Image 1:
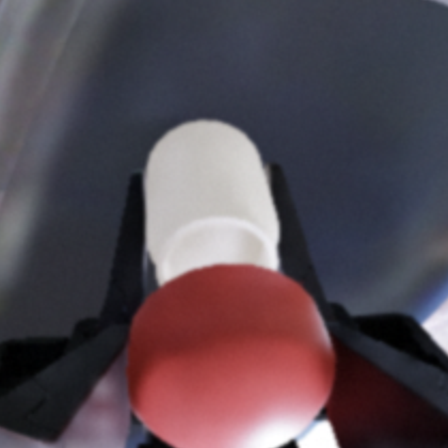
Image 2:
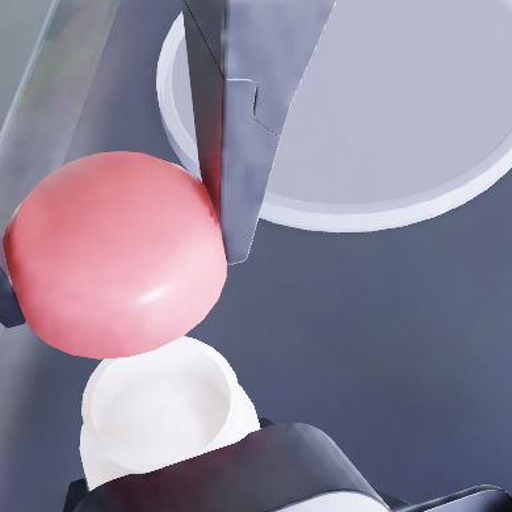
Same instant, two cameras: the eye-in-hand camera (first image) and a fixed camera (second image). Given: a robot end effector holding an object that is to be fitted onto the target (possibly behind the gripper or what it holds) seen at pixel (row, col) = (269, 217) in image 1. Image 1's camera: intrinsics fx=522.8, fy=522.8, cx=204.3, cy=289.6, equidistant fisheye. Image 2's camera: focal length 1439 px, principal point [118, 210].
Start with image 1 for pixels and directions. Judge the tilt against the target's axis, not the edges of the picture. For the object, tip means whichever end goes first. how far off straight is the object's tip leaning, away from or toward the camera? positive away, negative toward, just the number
+6°
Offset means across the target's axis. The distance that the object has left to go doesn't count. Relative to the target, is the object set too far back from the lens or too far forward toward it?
Too far forward toward the lens, 7.8 mm.
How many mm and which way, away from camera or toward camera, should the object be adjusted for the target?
7.8 mm away from the camera.
